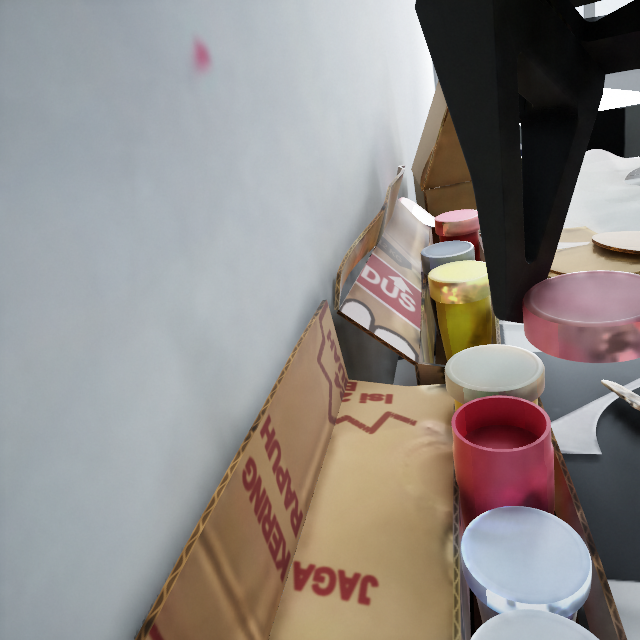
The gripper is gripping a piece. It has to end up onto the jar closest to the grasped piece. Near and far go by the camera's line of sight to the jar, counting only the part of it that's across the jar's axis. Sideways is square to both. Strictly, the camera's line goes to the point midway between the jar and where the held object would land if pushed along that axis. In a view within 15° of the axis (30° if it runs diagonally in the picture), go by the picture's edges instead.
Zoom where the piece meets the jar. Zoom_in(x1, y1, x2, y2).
zoom_in(370, 170, 640, 440)
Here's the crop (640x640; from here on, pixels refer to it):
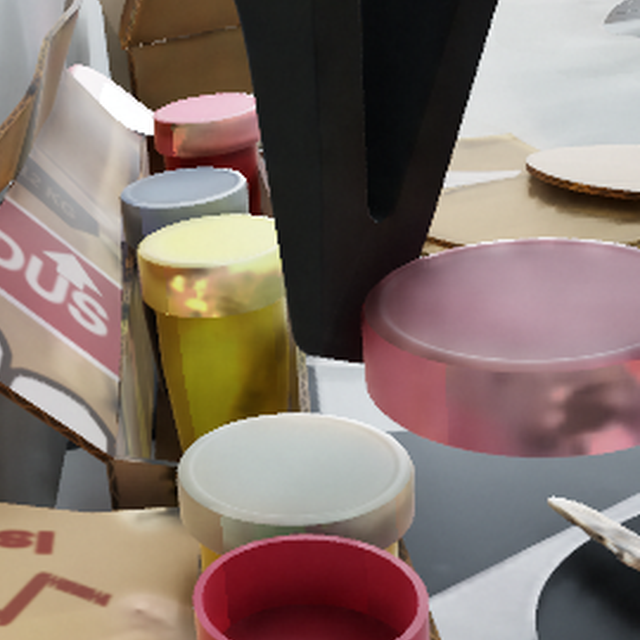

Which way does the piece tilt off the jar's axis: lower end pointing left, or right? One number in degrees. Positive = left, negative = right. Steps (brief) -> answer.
Lower end at (529, 378)
10 mm back along its center line: (529, 286)
If it were straight, that would be at (530, 285)
The difference has a component of 1.5 px left
At about 11.73 px/mm, that's 1.5 / 11.73 = 0.1 mm
Its top leans asin(0.1 / 10) = 1° that way, so its lower end points right
=> -1

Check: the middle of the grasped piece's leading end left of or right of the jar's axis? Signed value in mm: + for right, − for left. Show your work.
Lower end at (529, 378), jar at (307, 596)
Gap along the axis ≈ 25.1 mm
Pushed straight on, it lands at (527, 587)
Its miss has a component of 220.9 px right
Scale that way ≈ 9.93 px/mm
Offset = 220.9 / 9.93 = 22.2 mm
=> +22.2

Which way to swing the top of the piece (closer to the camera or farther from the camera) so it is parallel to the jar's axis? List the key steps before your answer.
Lower end at (529, 378)
10 mm back along its center line: (529, 286)
If it were straight, that would be at (530, 285)
The difference has a component of 1.6 px closer to the camera
At about 4.11 px/mm, that's 1.6 / 4.11 = 0.4 mm
Its top leans asin(0.4 / 10) = 2° that way, so its lower end points farther from the camera
=> Farther
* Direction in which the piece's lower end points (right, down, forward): [0.22, 0.88, 0.41]
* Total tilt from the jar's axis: 2°
